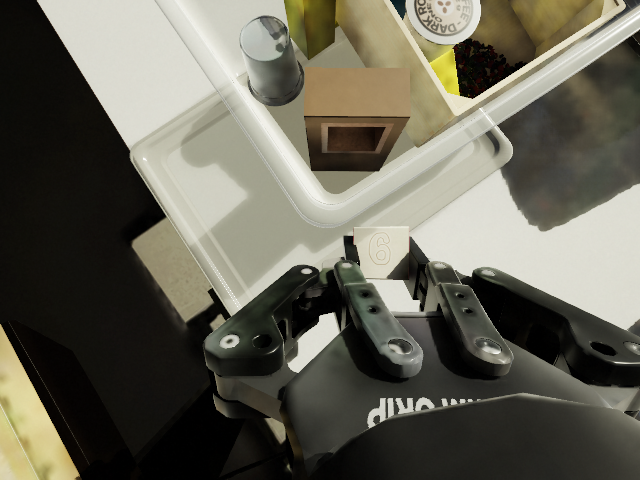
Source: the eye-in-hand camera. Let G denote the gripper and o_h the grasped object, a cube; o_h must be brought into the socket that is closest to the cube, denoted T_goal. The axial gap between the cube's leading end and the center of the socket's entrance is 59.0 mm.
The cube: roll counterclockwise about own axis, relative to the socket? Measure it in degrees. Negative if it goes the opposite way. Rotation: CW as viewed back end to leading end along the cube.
9.0
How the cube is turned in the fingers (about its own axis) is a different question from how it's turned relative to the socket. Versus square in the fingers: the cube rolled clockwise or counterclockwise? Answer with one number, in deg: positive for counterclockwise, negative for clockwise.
8.7
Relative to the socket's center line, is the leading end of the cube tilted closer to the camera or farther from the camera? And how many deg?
0.8° closer
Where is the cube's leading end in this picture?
(379, 229)
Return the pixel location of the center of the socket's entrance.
(353, 140)
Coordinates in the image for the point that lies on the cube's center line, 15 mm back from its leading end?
(379, 254)
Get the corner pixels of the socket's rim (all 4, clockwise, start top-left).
(327, 126), (385, 126), (375, 151), (327, 150)
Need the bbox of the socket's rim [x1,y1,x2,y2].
[327, 126, 385, 151]
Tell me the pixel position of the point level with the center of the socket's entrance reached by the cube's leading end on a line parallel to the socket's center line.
(379, 137)
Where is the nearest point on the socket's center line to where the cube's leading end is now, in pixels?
(353, 230)
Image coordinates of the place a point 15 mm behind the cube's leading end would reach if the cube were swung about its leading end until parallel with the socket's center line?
(379, 254)
